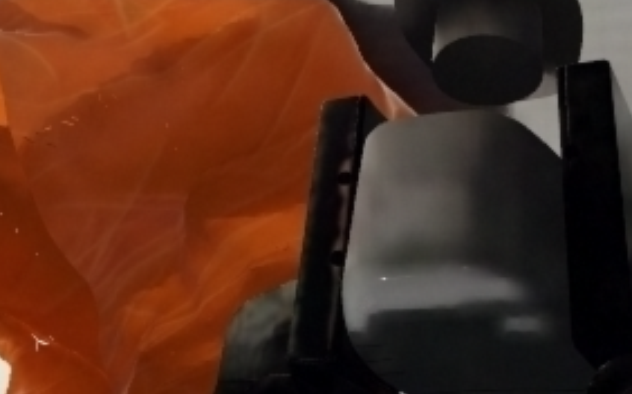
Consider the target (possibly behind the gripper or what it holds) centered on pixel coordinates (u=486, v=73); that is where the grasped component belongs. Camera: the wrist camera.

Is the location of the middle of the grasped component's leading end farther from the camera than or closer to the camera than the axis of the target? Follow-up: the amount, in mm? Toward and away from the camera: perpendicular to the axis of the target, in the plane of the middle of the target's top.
2 mm farther
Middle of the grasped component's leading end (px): [480, 207]
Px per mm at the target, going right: 6.2
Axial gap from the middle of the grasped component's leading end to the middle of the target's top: 23 mm
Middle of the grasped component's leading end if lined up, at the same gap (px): [480, 201]
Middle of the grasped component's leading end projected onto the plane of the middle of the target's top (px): [487, 79]
